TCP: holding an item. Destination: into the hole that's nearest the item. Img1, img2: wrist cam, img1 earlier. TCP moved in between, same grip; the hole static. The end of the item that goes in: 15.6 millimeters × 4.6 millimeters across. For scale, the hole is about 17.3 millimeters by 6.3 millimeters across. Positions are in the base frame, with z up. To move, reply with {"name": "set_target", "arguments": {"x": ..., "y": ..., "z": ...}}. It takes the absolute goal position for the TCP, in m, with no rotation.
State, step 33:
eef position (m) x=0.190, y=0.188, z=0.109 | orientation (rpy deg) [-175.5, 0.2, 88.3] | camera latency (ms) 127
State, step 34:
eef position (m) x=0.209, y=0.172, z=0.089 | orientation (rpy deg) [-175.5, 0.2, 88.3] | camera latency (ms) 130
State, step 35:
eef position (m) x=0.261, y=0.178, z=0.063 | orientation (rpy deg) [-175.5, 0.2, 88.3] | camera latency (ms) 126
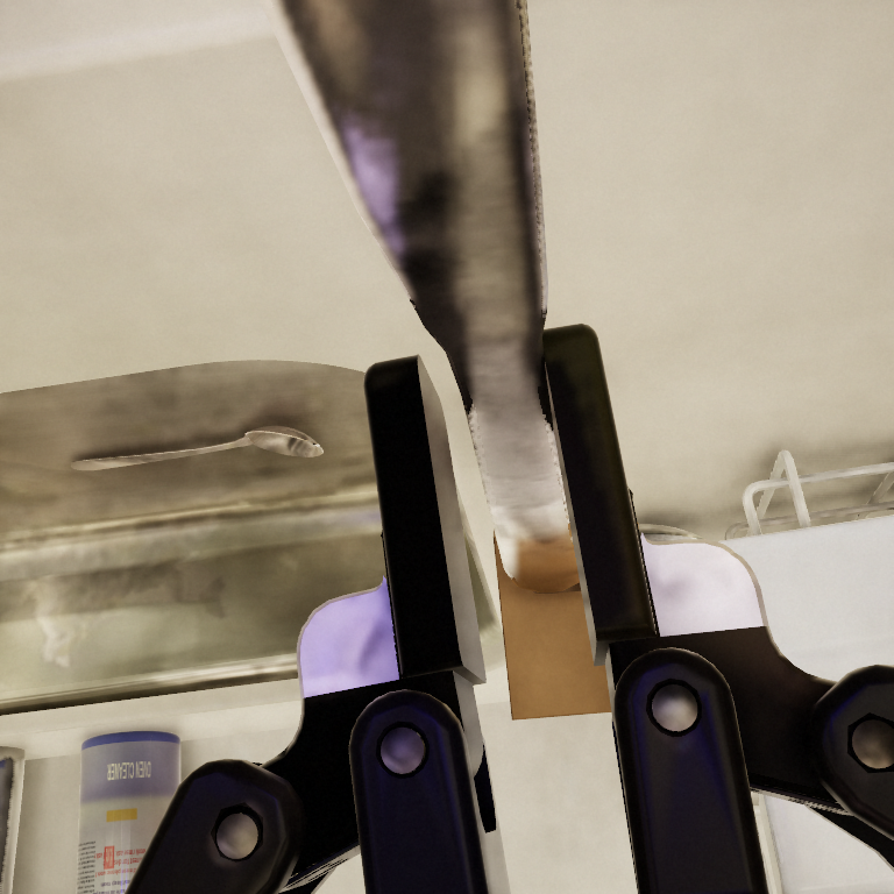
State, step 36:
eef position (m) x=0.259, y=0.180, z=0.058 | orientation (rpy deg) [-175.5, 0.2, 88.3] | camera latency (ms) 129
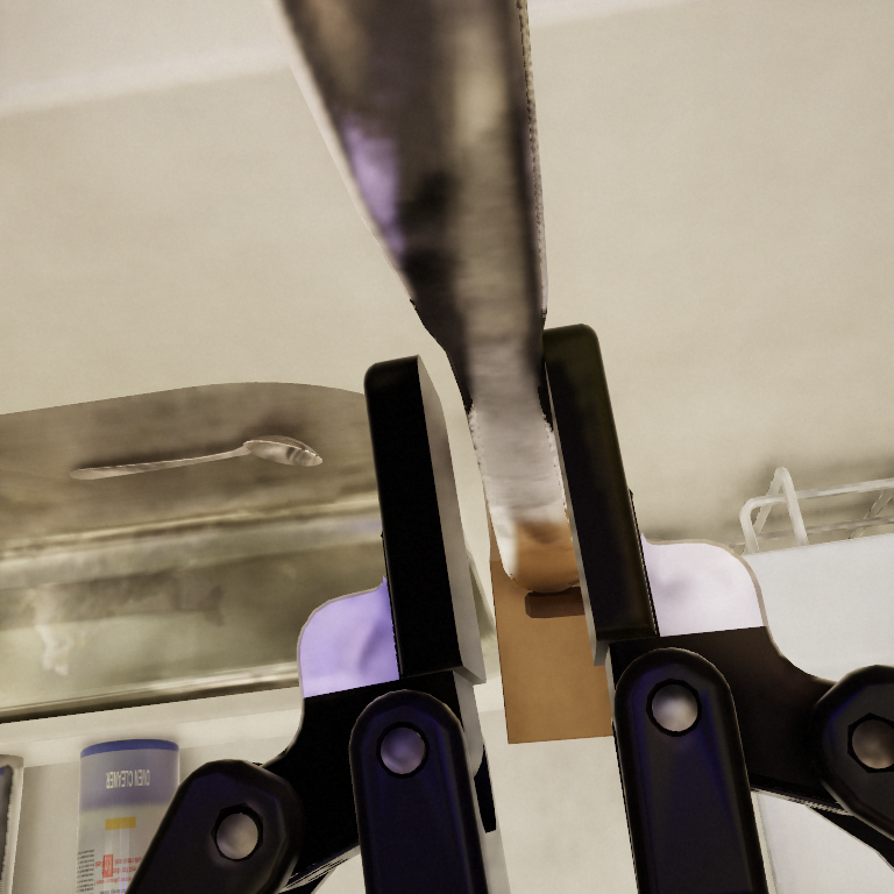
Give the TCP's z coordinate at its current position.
0.058

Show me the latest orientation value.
[-175.5, 0.2, 88.3]

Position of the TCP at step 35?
x=0.261, y=0.178, z=0.063
